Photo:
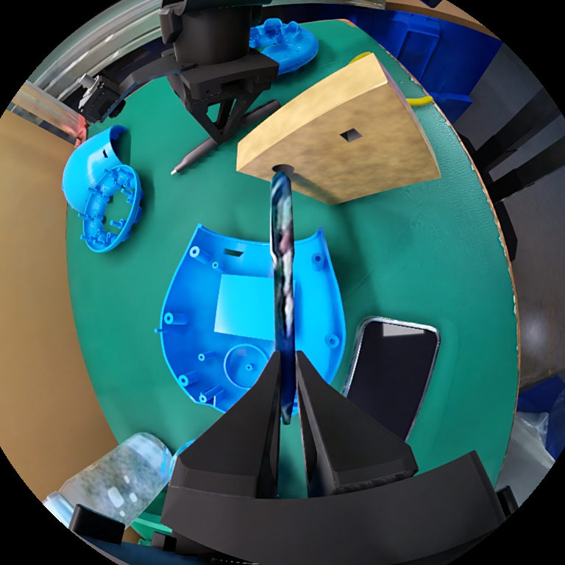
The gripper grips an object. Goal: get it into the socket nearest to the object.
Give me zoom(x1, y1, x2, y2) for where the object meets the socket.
zoom(240, 150, 340, 250)
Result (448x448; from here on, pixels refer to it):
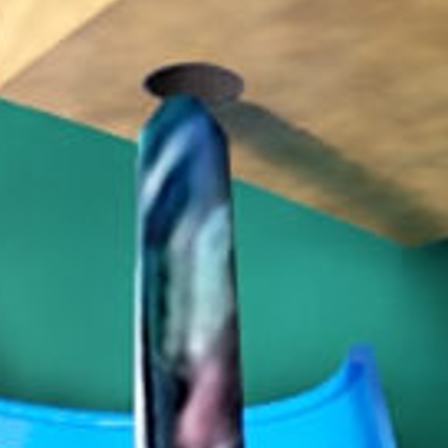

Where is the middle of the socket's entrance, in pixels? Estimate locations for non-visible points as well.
[193, 85]

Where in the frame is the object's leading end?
[183, 103]

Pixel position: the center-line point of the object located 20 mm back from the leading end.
[186, 230]

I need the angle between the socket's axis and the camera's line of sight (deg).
59

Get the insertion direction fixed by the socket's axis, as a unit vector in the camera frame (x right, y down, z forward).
[-0.03, -1.00, 0.03]

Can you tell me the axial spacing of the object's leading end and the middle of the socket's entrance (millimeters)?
3.2

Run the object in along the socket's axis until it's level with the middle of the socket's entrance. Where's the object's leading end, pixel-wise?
[182, 84]

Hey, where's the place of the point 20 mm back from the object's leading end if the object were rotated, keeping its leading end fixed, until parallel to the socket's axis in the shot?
[186, 236]

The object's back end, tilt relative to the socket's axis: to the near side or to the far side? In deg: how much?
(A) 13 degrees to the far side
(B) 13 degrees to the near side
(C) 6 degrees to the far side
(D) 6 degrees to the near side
D

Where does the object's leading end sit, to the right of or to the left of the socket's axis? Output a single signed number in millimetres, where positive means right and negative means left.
-1.5

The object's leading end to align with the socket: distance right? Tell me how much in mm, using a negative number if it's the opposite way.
1.5

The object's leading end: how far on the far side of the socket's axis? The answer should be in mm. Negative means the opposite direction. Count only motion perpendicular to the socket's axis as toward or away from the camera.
-0.4
